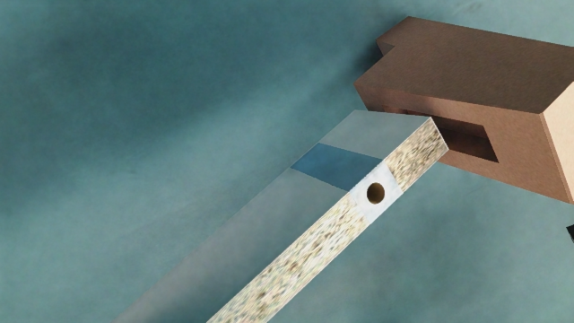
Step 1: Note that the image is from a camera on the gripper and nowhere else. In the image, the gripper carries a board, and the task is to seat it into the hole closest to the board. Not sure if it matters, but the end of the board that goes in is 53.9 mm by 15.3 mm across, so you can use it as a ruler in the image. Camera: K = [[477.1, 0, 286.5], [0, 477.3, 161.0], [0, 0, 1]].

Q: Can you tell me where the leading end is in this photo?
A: (396, 127)
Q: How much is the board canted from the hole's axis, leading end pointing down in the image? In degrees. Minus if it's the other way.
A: 1
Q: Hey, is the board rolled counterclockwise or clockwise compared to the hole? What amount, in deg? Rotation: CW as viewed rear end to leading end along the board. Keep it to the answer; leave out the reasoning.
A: Counterclockwise, 7°
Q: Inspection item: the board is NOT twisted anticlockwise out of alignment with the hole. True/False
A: False
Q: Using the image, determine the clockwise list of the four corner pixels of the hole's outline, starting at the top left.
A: (381, 104), (483, 125), (499, 163), (397, 134)
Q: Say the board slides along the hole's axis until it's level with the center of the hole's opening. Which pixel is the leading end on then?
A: (407, 117)
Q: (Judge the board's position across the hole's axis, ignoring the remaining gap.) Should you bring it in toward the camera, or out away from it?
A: In toward the camera
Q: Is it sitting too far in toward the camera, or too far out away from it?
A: Too far out away from it
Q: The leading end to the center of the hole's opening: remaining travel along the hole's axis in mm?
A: 6.7 mm
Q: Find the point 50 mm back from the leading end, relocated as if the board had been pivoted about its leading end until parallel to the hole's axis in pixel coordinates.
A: (310, 206)
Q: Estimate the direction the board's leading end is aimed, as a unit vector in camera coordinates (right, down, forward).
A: [0.74, -0.64, 0.20]
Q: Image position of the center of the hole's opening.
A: (434, 130)
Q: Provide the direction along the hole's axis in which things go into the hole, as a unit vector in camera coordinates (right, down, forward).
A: [0.73, -0.65, 0.21]
